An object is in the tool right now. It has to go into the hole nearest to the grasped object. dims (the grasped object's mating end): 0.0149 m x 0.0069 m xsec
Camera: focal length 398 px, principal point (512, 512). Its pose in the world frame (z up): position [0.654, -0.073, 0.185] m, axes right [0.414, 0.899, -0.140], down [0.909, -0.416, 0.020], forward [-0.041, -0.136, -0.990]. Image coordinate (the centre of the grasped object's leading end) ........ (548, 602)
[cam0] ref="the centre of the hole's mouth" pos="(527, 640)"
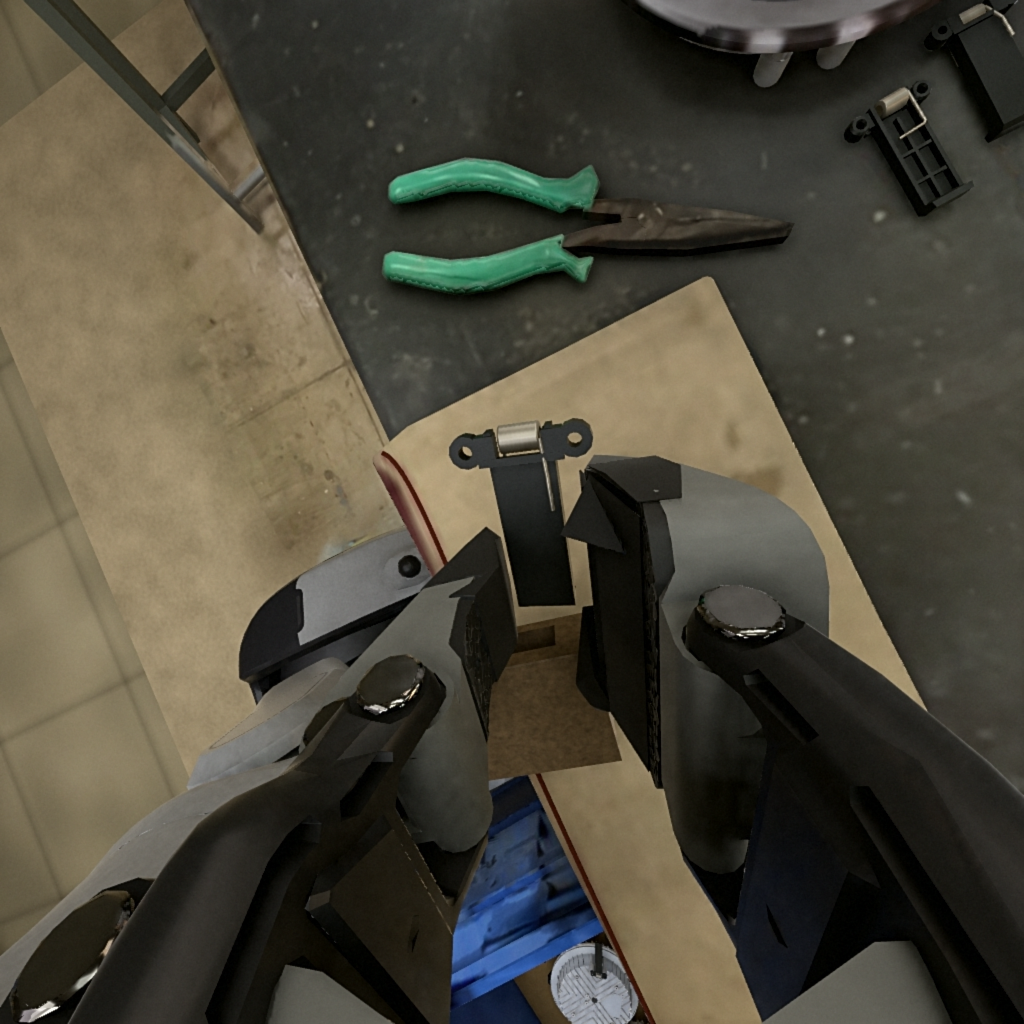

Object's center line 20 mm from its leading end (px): (537, 537)
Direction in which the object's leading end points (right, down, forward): [0.18, 0.89, 0.41]
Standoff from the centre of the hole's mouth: 15.2 mm
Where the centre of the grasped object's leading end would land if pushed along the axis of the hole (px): (562, 646)
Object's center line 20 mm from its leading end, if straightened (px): (528, 536)

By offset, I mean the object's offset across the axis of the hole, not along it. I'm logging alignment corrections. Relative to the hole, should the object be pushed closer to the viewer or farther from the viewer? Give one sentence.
It should be pushed farther from the viewer.

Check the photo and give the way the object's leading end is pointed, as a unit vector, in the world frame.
[0.87, -0.27, -0.41]

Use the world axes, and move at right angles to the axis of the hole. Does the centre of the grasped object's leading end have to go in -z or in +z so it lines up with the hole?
-z

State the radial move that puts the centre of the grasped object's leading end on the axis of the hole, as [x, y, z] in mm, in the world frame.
[-3.8, -9.9, -5.5]

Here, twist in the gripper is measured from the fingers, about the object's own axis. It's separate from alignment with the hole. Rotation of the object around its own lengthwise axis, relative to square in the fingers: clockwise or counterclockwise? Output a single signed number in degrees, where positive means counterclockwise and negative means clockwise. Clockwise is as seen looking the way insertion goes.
-9

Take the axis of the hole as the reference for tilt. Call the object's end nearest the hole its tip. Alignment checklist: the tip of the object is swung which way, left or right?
left

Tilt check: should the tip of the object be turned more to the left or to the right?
right

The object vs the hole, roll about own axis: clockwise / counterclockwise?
Clockwise

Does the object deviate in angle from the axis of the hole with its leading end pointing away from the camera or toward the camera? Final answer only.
Away

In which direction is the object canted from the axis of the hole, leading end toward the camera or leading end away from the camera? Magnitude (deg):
5° away
